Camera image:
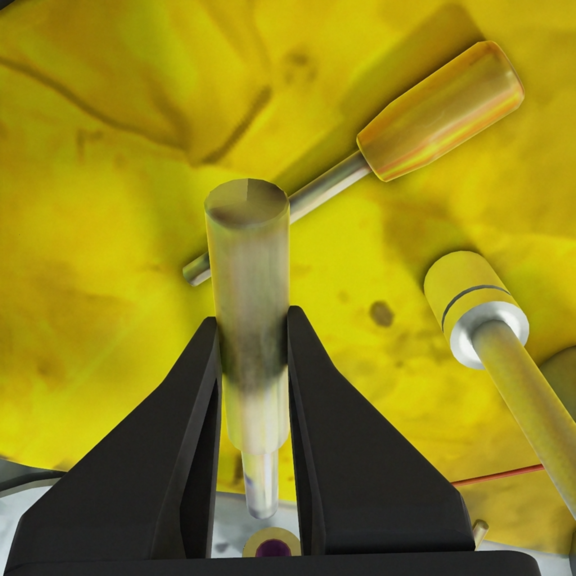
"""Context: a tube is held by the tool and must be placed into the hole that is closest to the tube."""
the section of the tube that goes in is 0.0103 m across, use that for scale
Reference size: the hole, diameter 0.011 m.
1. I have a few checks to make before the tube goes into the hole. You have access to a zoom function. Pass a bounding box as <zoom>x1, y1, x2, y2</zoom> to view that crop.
<zoom>220, 406, 390, 576</zoom>
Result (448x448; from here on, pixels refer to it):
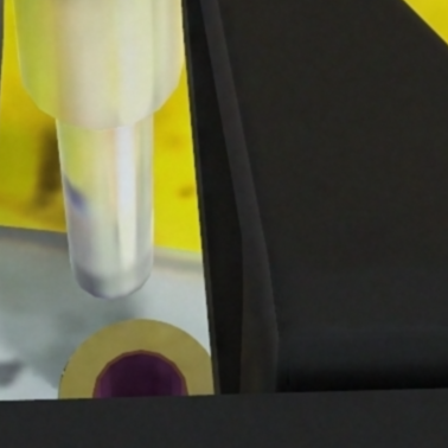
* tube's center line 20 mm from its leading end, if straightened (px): [109, 174]
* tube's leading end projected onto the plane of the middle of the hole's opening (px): [114, 351]
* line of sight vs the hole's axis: 25°
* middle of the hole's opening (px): [140, 395]
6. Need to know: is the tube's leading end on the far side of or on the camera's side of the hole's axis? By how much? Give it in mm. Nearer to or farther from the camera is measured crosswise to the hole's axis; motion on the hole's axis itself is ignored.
6 mm to the far side
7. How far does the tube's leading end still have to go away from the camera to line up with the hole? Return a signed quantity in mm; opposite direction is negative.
-6
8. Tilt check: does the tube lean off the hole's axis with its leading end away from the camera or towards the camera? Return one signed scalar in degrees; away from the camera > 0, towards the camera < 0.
-1
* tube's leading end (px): [112, 264]
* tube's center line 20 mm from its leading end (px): [107, 171]
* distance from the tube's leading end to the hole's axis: 7 mm
